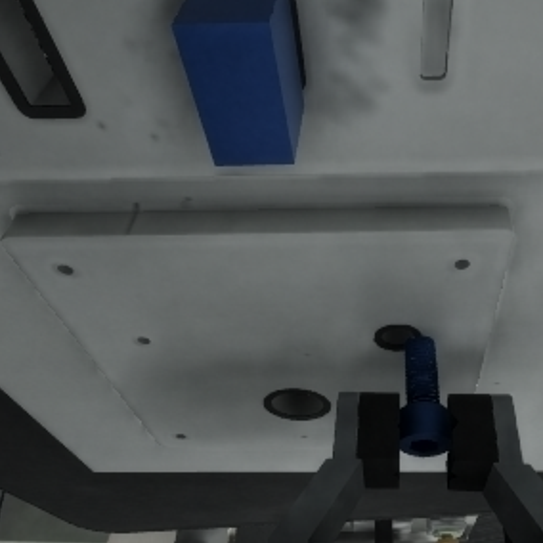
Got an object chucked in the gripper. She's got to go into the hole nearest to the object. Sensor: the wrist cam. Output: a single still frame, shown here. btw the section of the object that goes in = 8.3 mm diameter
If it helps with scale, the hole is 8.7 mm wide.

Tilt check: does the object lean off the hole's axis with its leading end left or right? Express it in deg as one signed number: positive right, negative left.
+1
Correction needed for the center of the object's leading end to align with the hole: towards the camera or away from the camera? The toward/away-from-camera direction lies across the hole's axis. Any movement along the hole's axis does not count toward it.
Towards
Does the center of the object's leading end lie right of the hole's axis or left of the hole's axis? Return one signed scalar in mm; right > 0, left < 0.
+5.6
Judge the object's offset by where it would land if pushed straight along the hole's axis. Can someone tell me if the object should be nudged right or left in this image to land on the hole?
It should be nudged left.
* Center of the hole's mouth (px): (397, 338)
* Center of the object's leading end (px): (419, 342)
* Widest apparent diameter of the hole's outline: 33 px
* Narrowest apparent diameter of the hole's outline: 19 px
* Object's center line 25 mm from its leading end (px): (423, 431)
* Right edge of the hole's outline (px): (414, 337)
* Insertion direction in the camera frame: [0.01, -0.76, 0.65]
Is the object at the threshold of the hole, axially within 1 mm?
Yes
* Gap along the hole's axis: 0.7 mm
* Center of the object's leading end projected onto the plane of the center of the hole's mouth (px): (419, 340)
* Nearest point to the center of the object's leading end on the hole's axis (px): (398, 340)
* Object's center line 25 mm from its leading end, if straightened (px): (425, 432)
